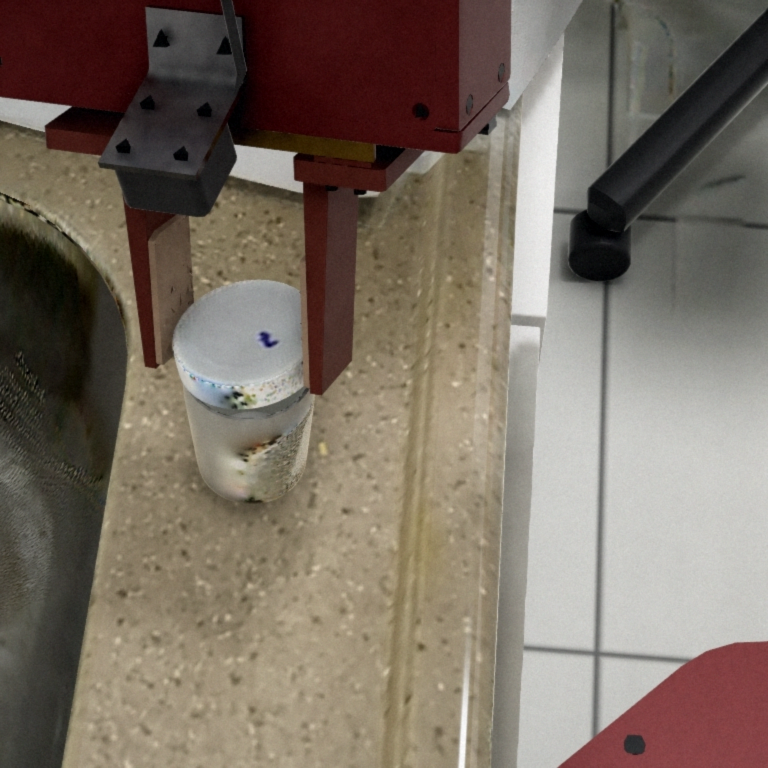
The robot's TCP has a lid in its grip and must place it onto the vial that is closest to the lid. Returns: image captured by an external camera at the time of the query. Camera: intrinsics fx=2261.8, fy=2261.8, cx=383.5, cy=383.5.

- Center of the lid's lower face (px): (251, 355)
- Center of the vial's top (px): (248, 363)
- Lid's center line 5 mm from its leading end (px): (248, 342)
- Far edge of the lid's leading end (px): (251, 302)
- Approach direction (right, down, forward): [-0.03, 0.56, 0.83]
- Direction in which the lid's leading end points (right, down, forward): [0.14, 0.68, 0.72]
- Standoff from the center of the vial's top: 5.4 mm
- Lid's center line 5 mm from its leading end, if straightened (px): (251, 345)
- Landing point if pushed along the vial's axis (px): (251, 365)
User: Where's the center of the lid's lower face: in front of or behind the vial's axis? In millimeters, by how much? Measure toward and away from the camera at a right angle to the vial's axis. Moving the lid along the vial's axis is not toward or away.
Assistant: 0.7 mm in front
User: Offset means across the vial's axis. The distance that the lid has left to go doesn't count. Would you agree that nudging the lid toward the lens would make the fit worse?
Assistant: Yes
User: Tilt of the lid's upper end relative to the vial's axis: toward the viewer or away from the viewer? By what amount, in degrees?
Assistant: 10° away
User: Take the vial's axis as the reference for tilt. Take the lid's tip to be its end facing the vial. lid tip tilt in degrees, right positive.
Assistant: 9
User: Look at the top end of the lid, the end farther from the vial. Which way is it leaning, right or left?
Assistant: Left
